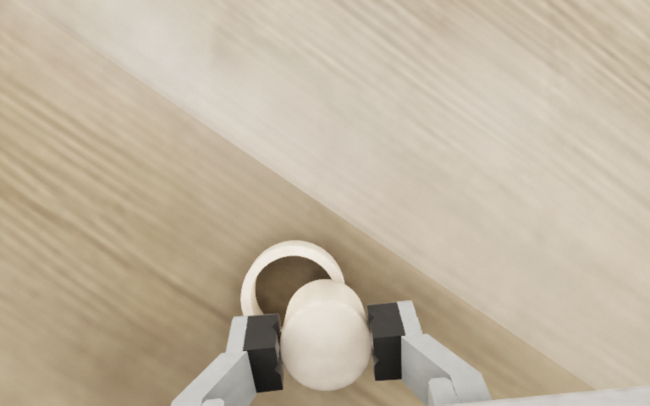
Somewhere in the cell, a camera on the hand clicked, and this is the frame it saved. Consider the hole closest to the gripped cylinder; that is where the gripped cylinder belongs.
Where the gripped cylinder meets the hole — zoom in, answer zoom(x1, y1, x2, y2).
zoom(140, 136, 410, 406)
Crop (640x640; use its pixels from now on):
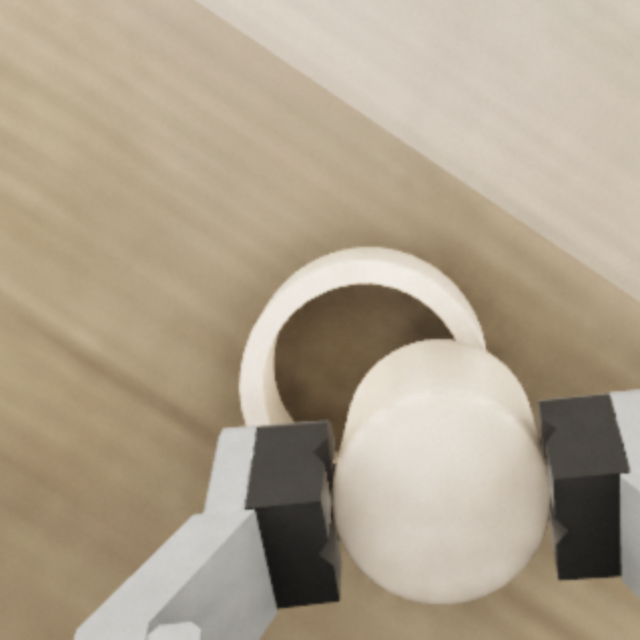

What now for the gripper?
Move the gripped cylinder 12.4 mm to the left and 5.1 mm nearer to the camera. Then push it straight in.

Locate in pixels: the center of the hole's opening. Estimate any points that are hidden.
(364, 386)

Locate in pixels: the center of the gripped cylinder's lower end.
(440, 428)

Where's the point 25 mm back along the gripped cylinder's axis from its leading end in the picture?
(441, 489)

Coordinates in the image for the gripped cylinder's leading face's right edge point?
(532, 435)

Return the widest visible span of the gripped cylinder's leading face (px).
185 px

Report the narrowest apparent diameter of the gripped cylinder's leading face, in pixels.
179 px

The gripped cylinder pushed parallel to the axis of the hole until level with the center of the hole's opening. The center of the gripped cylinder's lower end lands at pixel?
(439, 422)
